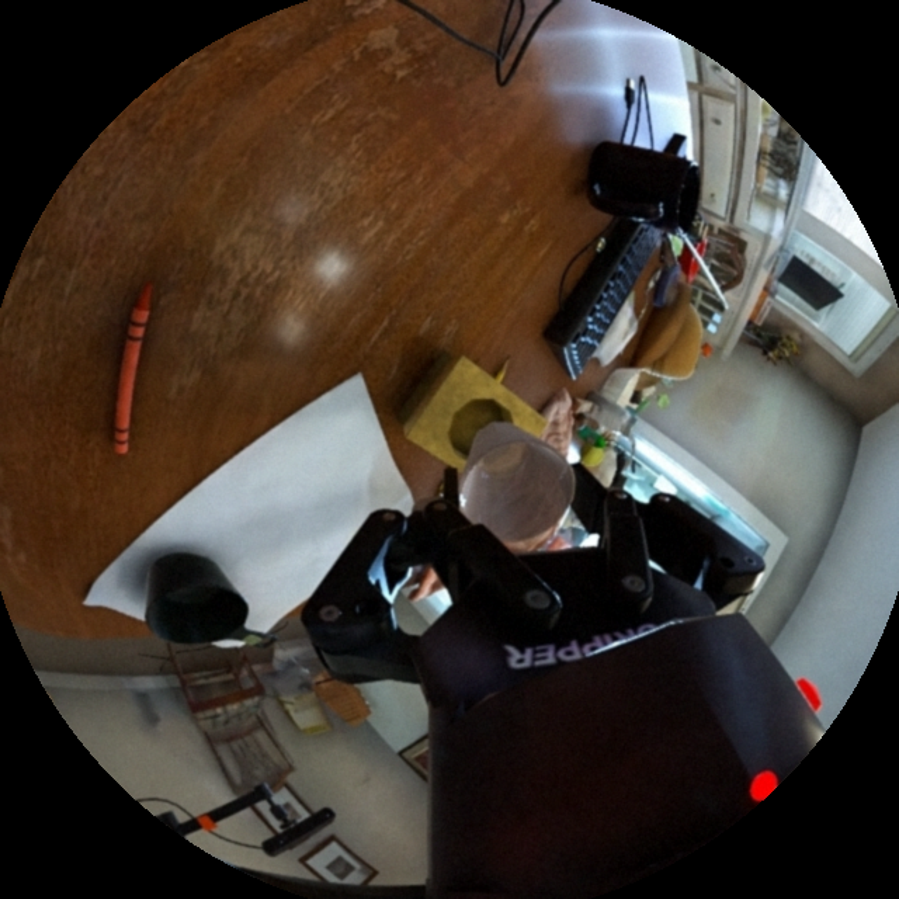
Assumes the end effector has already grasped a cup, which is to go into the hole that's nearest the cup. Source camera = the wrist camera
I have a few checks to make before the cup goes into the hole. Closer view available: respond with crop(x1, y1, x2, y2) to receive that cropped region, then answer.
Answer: crop(420, 350, 580, 510)
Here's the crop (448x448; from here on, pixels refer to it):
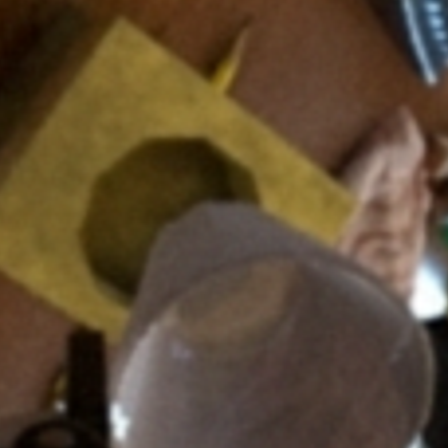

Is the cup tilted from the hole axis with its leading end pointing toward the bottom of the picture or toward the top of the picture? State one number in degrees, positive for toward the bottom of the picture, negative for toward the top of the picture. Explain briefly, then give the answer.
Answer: Leading end at (221, 272)
50 mm back along its center line: (267, 388)
If it were straight, that would be at (307, 344)
The difference has a component of 43.7 px toward the bottom of the picture
At about 5.31 px/mm, that's 43.7 / 5.31 = 8.2 mm
Its tail end leans asin(8.2 / 50) = 9° that way, so its leading end points toward the top of the picture
=> -9

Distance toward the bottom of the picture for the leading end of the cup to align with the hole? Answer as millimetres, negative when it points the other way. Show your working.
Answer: Leading end at (221, 272), hole at (175, 230)
Gap along the axis ≈ 20.9 mm
Pushed straight in, it lands at (196, 250)
Its miss has a component of 20.3 px toward the bottom of the picture
Scale that way ≈ 3.96 px/mm
Offset = 20.3 / 3.96 = 5.1 mm
=> -5.1

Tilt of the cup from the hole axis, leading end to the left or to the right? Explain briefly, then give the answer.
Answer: Leading end at (221, 272)
50 mm back along its center line: (267, 388)
If it were straight, that would be at (307, 344)
The difference has a component of 34.6 px to the left
At about 5.24 px/mm, that's 34.6 / 5.24 = 6.6 mm
Its tail end leans asin(6.6 / 50) = 8° that way, so its leading end points to the right
=> Right
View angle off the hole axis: 19°
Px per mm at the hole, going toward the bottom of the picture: 4.0
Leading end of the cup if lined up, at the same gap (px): (199, 250)
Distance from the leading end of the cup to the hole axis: 7.5 mm
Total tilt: 12°
